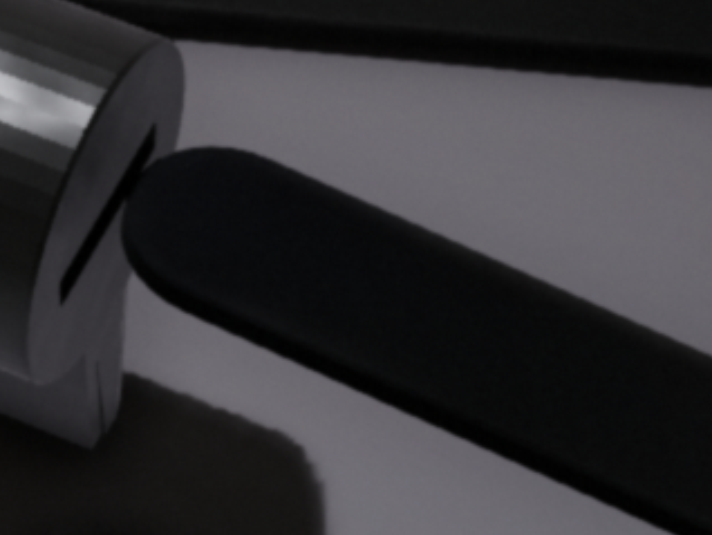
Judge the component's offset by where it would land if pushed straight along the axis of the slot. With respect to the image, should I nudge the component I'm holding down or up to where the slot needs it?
down

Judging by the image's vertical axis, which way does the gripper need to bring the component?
Down

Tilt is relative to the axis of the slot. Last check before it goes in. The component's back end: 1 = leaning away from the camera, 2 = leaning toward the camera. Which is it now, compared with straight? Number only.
1

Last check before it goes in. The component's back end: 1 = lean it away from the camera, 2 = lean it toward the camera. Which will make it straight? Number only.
2

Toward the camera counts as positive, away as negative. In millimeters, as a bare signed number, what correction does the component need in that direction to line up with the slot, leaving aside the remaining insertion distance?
-8.1

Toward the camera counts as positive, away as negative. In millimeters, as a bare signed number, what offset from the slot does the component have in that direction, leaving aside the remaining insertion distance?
8.1

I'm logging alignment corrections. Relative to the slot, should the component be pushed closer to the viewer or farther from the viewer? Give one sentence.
It should be pushed farther from the viewer.

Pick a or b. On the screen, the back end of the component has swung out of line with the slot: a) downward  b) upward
a

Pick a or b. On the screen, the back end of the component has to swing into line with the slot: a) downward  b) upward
b

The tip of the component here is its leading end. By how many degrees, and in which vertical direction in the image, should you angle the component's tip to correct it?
3° down
